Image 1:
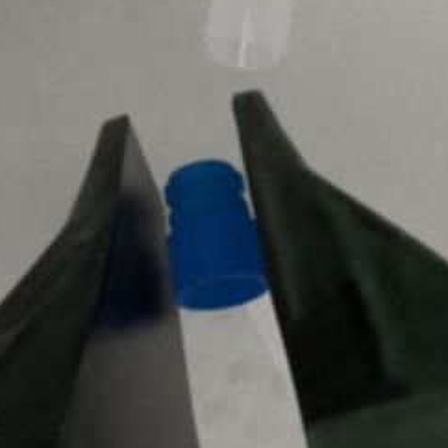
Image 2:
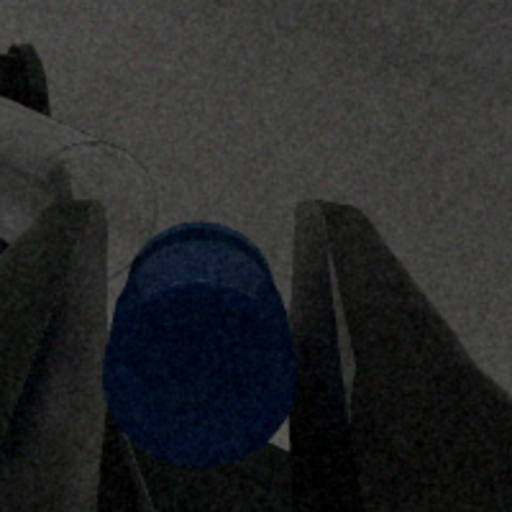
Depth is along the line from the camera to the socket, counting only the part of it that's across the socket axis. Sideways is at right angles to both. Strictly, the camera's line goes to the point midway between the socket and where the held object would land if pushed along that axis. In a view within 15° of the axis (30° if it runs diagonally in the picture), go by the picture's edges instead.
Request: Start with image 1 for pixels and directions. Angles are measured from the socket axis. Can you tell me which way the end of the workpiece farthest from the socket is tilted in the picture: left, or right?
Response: Right

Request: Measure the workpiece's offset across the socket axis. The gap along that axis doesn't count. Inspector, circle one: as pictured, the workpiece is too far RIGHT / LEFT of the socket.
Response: Left

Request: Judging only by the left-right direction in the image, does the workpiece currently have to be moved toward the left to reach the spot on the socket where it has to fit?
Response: No

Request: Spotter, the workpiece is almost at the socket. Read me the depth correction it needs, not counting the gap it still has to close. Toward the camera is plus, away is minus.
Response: -1.5 mm

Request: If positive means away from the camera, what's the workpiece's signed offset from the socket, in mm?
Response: -1.5 mm

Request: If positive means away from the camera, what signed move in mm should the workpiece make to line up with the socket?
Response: +1.5 mm

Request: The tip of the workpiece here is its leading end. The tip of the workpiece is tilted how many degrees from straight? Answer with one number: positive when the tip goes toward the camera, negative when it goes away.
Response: -13°

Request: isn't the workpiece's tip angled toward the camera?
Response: no
